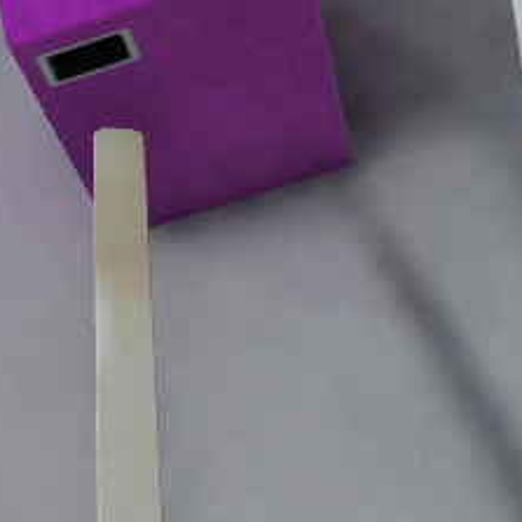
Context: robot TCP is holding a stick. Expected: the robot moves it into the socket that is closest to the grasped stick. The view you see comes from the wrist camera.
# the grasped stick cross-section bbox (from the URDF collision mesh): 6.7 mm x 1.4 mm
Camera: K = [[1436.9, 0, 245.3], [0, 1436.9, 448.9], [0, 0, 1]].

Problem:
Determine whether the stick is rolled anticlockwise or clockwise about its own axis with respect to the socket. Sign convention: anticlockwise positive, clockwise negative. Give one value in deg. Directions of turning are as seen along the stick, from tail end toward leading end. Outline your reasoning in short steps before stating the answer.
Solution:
Across its leading end, its midline runs from [94, 131] to [142, 132]
Matched to the socket, that would run from [95, 137] to [141, 126]
So it's rolled about 19° clockwise
Final answer: -19
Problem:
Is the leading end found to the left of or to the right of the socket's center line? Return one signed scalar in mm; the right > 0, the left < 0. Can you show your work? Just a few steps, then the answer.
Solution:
Leading end at [118, 131], socket at [88, 57]
Gap along the axis ≈ 12.3 mm
Pushed straight in, it lands at [101, 60]
Its miss has a component of 11.6 px to the right
Scale that way ≈ 7.28 px/mm
Offset = 11.6 / 7.28 = 1.6 mm
Final answer: 1.6
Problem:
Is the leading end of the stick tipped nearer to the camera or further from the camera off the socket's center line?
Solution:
further
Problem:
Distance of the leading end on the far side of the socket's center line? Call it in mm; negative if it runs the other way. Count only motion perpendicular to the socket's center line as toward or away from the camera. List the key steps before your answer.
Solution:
Leading end at [118, 131], socket at [88, 57]
Gap along the axis ≈ 12.3 mm
Pushed straight in, it lands at [101, 60]
Its miss has a component of 5.7 px further from the camera
Scale that way ≈ 4.87 px/mm
Offset = 5.7 / 4.87 = 1.2 mm
Final answer: 1.2
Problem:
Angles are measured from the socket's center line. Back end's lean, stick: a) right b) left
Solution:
b
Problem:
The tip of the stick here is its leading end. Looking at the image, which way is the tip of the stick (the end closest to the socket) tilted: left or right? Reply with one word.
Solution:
right
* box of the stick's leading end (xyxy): [94, 126, 142, 136]
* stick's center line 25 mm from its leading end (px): [122, 254]
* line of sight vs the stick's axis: 36°
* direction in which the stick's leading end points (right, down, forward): [-0.08, -0.75, 0.66]
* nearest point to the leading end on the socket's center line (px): [105, 129]
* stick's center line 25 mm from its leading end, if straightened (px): [156, 288]
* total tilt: 19°
